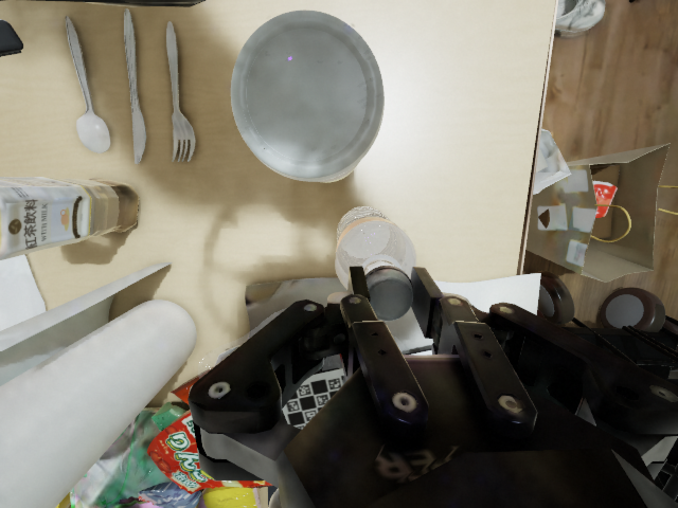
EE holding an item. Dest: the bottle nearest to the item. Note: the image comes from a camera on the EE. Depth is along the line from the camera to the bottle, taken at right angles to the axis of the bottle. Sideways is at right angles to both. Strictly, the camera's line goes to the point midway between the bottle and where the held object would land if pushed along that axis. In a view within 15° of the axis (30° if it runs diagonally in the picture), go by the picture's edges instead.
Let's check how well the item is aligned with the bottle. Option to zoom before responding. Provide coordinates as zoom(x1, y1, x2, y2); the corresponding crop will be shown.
zoom(330, 220, 440, 330)
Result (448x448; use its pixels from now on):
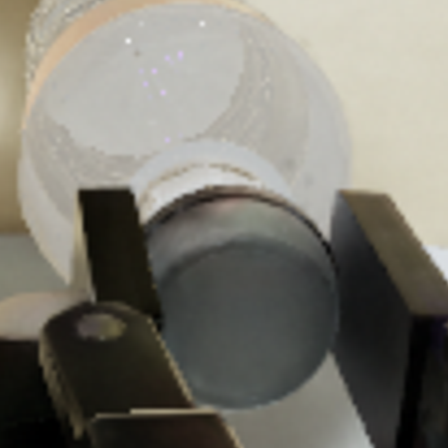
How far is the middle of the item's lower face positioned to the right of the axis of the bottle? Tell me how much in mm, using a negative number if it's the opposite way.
0
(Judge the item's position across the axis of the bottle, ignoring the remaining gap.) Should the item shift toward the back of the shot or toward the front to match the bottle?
Toward the back
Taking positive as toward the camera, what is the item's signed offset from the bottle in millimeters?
+5 mm
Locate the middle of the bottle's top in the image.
x=212, y=249
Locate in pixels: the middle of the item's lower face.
x=225, y=287
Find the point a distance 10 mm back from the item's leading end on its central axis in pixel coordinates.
x=238, y=320
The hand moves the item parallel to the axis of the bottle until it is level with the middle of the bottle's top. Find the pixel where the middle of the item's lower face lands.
x=199, y=222
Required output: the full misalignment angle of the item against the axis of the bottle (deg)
6
